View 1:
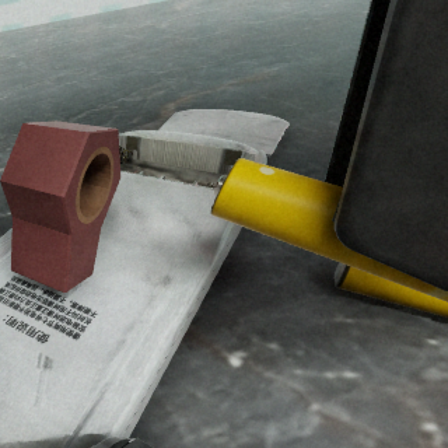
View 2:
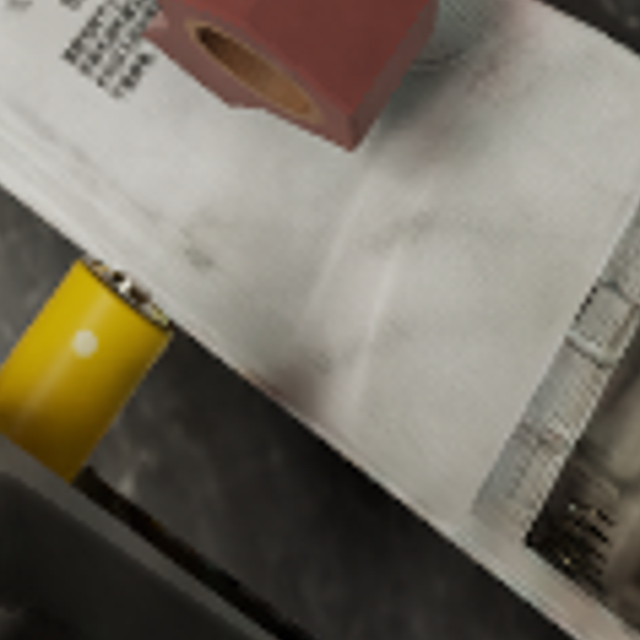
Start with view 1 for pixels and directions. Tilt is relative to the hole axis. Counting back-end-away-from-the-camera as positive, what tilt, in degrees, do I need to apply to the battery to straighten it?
-4 degrees
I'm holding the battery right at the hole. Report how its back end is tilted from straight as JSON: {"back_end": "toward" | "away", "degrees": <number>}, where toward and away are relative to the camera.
{"back_end": "away", "degrees": 4}
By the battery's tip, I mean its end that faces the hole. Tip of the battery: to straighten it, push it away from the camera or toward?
Away
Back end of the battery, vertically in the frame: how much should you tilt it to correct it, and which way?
8°, up
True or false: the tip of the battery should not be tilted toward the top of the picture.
True
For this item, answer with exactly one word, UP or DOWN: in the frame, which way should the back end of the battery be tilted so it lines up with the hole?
UP
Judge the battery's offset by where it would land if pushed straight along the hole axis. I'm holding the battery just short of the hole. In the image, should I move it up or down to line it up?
down
